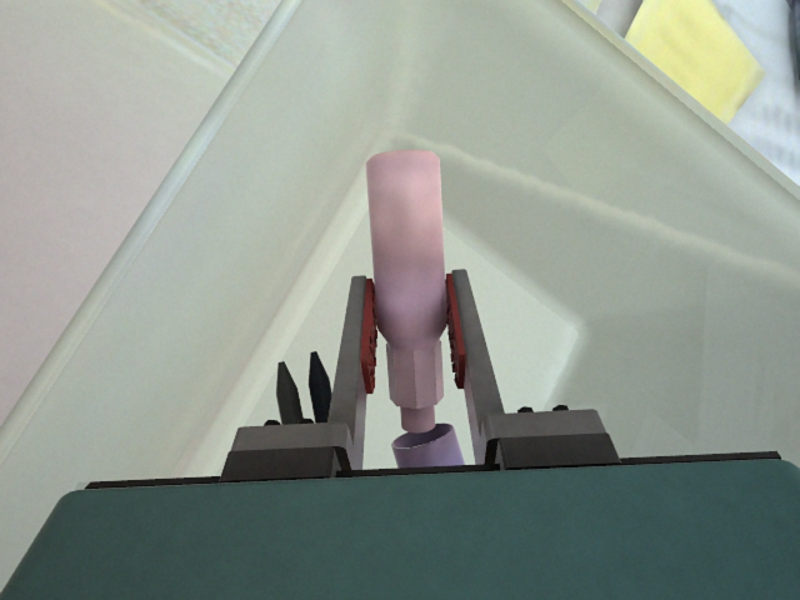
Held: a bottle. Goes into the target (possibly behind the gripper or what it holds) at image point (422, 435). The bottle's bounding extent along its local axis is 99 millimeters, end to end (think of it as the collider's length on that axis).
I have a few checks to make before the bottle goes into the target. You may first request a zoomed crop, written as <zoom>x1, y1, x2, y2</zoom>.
<zoom>300, 300, 490, 490</zoom>
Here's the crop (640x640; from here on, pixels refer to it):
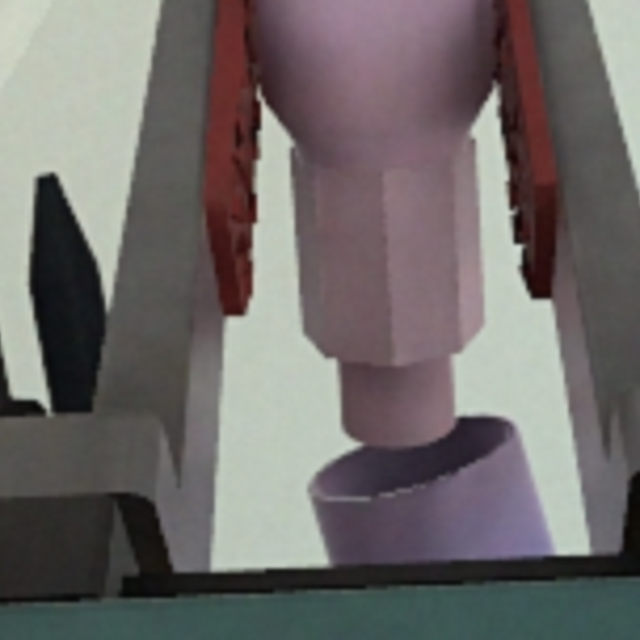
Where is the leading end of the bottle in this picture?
(398, 420)
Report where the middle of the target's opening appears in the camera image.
(412, 456)
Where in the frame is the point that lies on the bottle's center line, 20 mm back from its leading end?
(388, 252)
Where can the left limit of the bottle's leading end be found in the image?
(341, 426)
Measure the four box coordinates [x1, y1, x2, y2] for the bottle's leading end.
[341, 395, 456, 448]
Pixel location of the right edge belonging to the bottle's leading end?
(455, 415)
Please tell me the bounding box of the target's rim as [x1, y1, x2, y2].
[319, 418, 506, 497]
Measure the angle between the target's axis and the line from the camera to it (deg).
74.5
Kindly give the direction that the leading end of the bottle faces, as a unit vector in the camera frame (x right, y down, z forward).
[0.06, 0.98, 0.17]
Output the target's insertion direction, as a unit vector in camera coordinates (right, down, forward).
[0.29, 0.96, -0.04]
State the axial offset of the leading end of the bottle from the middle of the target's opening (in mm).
5.6
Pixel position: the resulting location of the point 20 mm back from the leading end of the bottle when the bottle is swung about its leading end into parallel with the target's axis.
(347, 251)
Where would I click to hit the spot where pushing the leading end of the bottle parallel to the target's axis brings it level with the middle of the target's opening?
(413, 468)
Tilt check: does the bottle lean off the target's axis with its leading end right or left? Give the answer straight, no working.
Left
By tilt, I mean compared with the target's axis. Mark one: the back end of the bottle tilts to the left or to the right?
right
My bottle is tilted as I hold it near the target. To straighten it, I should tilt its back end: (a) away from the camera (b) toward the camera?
a
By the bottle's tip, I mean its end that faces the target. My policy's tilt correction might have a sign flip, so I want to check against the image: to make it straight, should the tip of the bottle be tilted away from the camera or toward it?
The tip should be tilted toward the camera.
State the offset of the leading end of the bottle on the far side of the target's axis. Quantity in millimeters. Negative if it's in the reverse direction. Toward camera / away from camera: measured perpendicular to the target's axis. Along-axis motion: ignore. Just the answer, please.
-5.0
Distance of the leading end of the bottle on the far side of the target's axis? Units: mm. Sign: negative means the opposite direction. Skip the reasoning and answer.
-5.0
